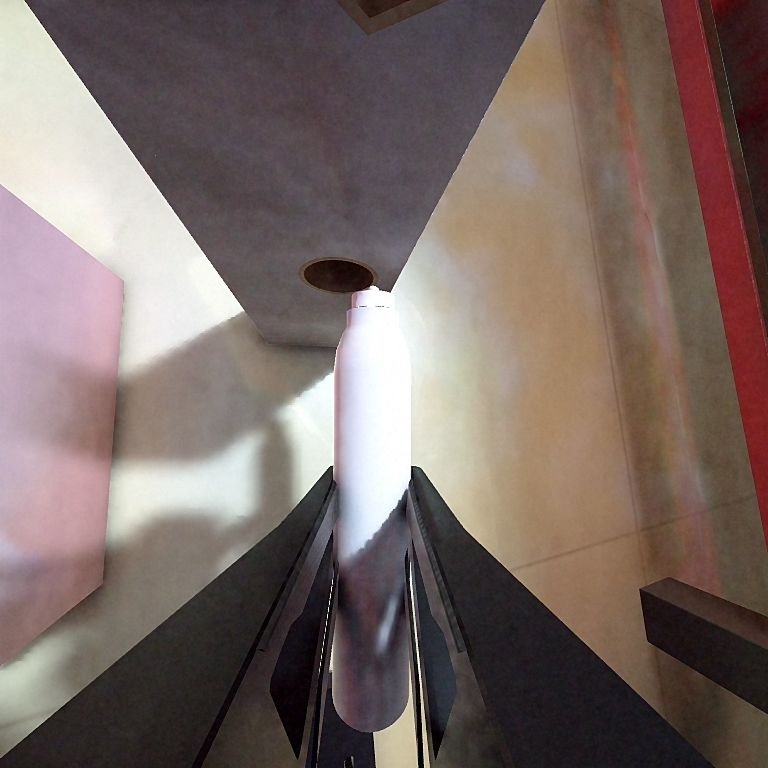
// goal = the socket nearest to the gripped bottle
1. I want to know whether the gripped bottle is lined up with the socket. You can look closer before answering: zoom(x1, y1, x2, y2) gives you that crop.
zoom(200, 120, 660, 580)
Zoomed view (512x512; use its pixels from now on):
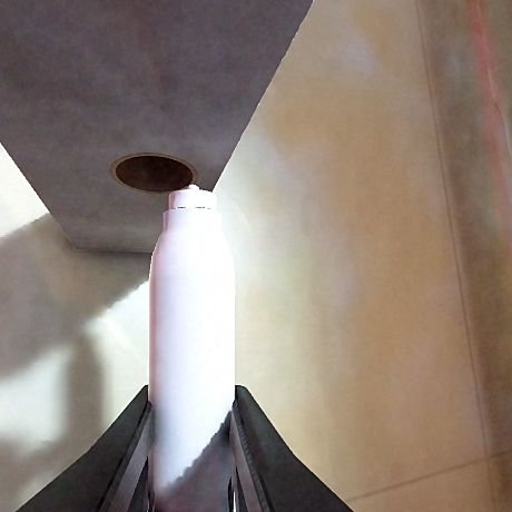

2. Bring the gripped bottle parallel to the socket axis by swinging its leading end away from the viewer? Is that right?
yes

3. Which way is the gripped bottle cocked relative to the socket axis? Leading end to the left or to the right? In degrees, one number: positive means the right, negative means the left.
0

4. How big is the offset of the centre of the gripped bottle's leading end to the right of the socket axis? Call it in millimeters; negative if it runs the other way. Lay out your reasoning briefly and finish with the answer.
Leading end at (192, 184), socket at (154, 176)
Gap along the axis ≈ 7.9 mm
Pushed straight in, it lands at (192, 157)
Its miss has a component of 37.6 px to the right
Scale that way ≈ 3.5 px/mm
Offset = 37.6 / 3.5 = 10.7 mm
=> 10.7

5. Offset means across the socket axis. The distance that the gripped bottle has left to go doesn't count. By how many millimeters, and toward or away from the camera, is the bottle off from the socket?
12.1 mm toward the camera.

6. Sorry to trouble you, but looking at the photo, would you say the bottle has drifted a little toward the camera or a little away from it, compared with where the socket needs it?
toward
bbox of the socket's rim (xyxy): [115, 155, 193, 192]
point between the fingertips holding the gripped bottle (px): (191, 404)
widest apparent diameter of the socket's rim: 78 px
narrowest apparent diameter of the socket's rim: 36 px
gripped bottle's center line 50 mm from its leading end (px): (191, 370)
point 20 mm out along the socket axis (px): (153, 240)
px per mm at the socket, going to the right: 3.3
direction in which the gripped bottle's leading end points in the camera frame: [0.01, -1.00, -0.01]
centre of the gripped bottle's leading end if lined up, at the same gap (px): (154, 201)
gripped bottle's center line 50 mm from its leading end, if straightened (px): (192, 375)
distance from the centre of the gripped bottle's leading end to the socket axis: 16.1 mm
